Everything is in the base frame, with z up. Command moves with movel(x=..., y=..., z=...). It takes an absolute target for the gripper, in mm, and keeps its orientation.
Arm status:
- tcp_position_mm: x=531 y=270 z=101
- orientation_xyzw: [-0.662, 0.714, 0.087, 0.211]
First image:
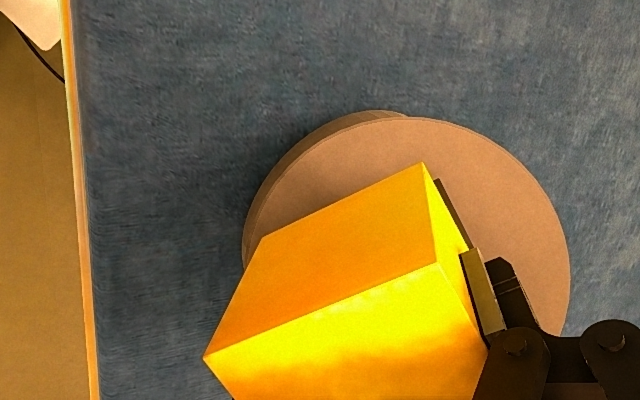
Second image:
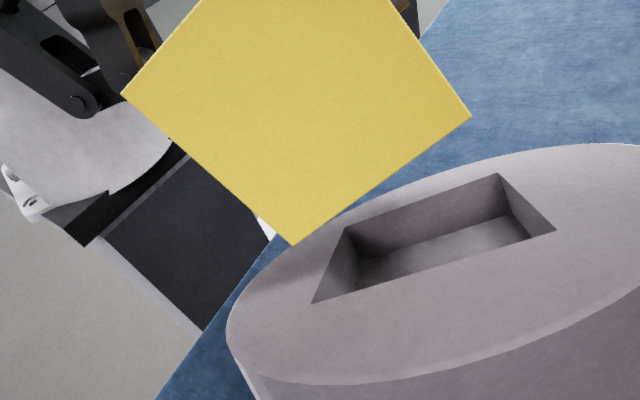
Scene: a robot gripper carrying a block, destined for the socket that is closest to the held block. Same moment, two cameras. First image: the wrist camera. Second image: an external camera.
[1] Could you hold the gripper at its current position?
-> movel(x=531, y=270, z=101)
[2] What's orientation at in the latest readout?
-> [-0.662, 0.714, 0.087, 0.211]
